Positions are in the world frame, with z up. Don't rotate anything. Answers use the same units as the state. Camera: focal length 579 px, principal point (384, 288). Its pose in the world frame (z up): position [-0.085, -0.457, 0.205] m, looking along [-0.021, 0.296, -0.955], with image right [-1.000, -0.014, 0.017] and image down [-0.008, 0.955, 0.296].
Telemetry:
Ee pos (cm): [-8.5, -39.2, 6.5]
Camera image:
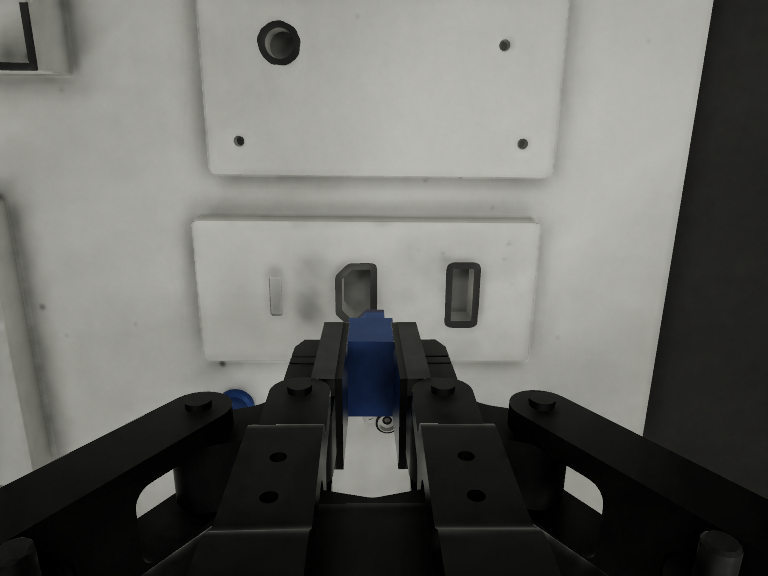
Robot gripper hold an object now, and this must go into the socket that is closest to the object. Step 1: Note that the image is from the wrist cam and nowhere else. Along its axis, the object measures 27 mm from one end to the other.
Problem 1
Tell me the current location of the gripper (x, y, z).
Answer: [-8.5, -39.2, 6.5]

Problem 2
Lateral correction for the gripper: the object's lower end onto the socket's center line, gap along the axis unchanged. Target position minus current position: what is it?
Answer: [0.5, -0.3, 0.0]

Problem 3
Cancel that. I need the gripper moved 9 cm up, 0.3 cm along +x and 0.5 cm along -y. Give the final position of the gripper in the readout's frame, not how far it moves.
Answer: [-8.2, -39.7, 15.5]
